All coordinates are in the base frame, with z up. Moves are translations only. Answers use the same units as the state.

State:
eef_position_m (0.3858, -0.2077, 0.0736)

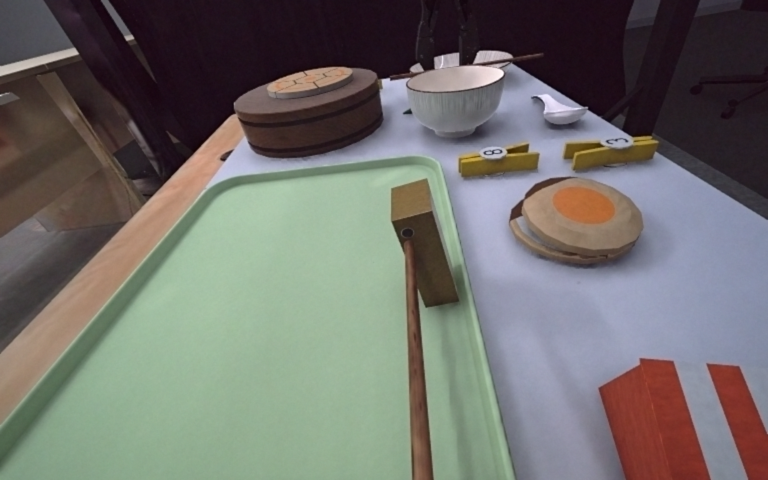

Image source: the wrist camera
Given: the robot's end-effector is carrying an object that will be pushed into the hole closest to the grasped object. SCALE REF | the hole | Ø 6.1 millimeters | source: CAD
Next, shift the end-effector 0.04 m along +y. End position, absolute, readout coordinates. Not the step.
(0.3858, -0.1677, 0.0736)
